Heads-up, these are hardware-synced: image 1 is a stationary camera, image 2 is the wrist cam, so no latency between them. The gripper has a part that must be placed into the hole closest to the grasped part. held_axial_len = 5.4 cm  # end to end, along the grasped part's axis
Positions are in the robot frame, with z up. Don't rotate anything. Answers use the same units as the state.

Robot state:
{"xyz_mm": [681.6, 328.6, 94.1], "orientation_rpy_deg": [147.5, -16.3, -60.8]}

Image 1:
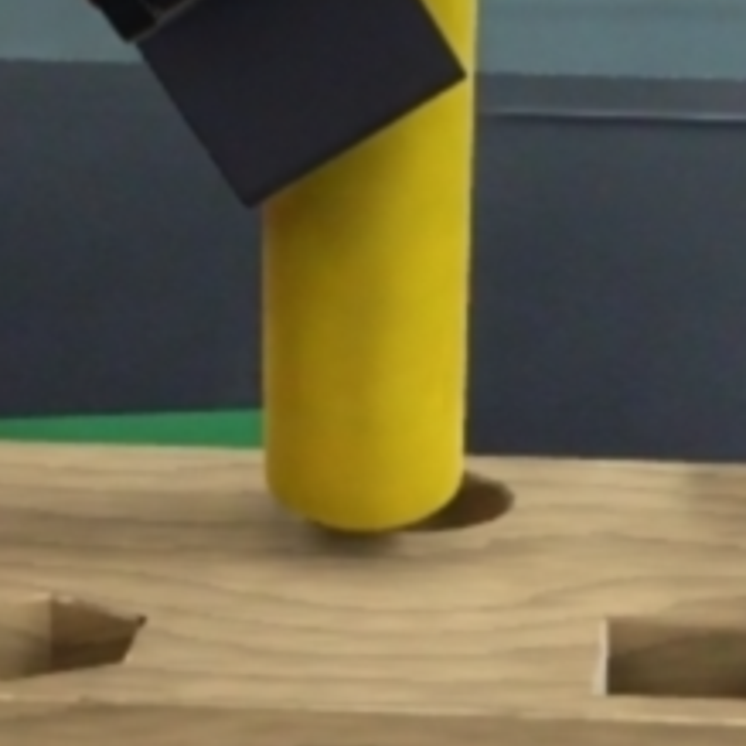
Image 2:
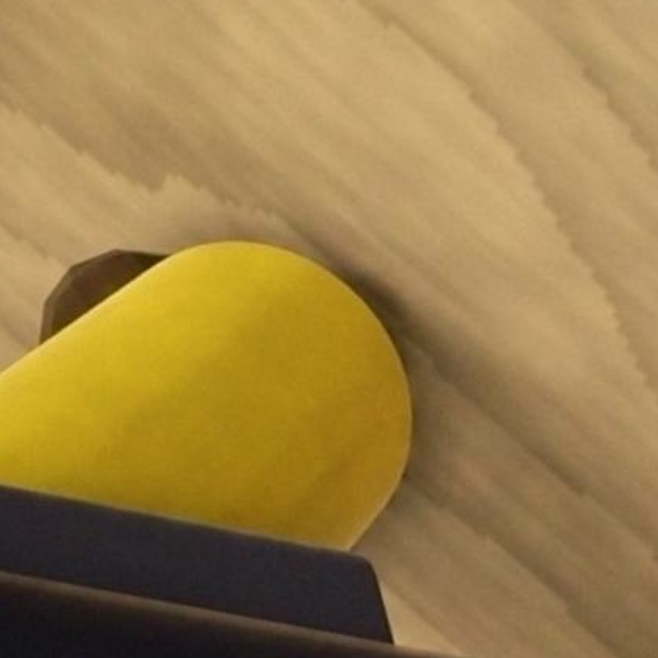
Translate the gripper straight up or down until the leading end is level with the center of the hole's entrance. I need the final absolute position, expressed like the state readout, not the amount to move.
[681.6, 328.6, 89.9]
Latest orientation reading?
[147.5, -16.3, -60.8]
